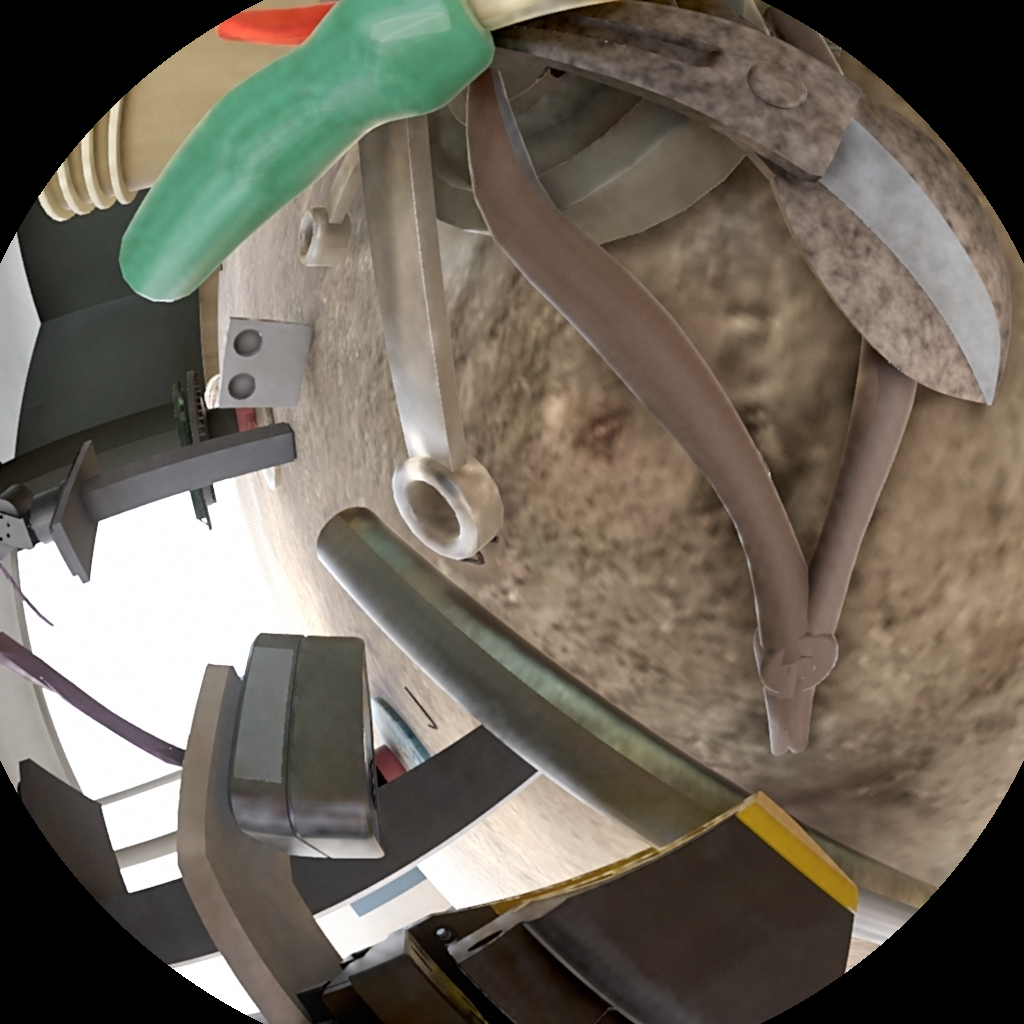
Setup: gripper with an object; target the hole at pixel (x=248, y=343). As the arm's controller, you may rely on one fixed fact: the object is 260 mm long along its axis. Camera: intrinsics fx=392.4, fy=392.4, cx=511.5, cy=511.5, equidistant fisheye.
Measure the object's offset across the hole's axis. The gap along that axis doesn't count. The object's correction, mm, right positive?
7.4 mm
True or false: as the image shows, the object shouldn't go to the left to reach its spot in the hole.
True
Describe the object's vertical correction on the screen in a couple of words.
Move it up
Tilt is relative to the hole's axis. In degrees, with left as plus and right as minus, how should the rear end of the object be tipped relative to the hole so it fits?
+8°
